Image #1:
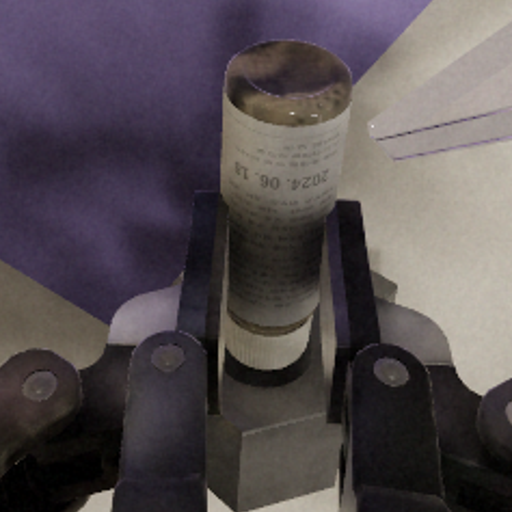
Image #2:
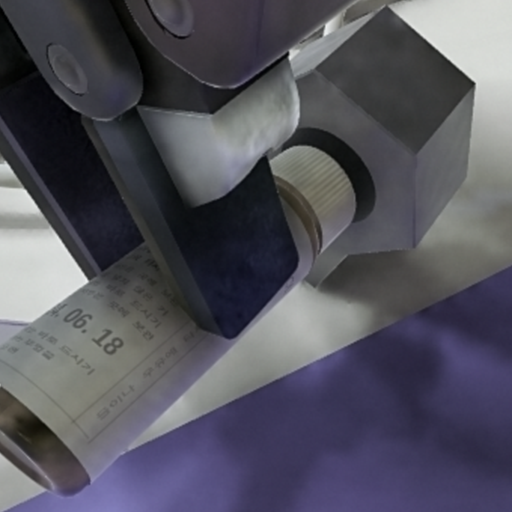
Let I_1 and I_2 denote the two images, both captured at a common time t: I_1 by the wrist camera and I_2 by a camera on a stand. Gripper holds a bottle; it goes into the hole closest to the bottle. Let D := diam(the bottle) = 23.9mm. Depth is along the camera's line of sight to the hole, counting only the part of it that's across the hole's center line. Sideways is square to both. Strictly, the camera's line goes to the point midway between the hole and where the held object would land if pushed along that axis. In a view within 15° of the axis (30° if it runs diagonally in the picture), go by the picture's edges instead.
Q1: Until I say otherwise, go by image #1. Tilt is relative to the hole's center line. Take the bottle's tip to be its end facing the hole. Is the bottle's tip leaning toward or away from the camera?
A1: It's leaning away from the camera.
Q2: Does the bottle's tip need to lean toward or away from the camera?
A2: It needs to lean toward the camera.
